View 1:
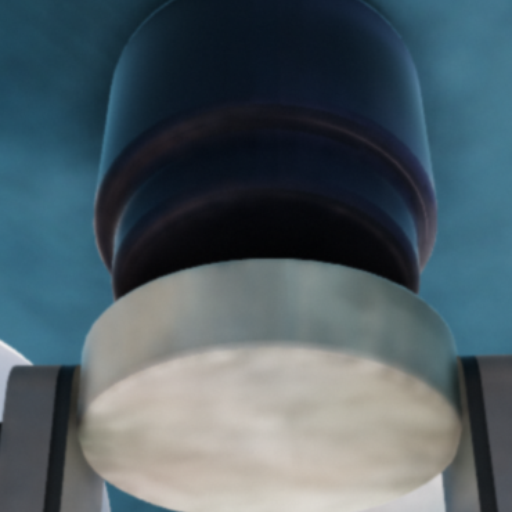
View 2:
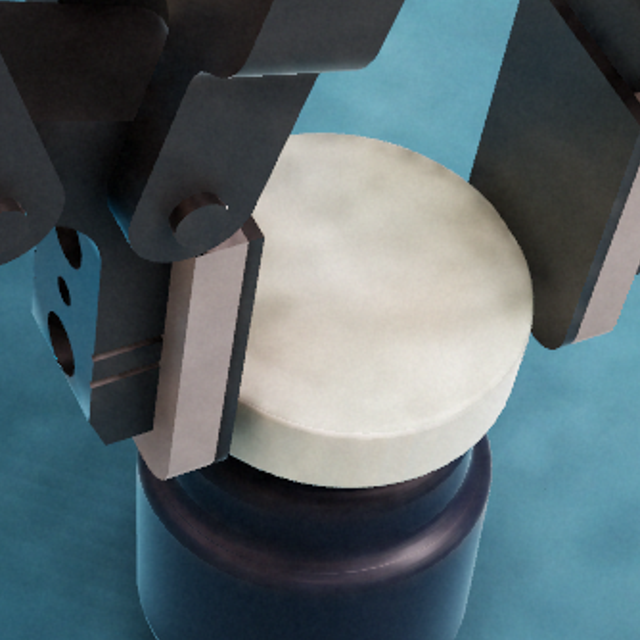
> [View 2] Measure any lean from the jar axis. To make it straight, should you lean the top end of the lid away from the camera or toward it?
away
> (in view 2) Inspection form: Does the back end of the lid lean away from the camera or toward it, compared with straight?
The back end leans 7.0° toward the camera.
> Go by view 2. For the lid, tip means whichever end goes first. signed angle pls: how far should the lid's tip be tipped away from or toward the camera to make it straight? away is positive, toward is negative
-7.0°
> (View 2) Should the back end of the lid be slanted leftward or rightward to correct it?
It should be slanted leftward.
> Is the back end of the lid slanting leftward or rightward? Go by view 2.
It slants rightward.
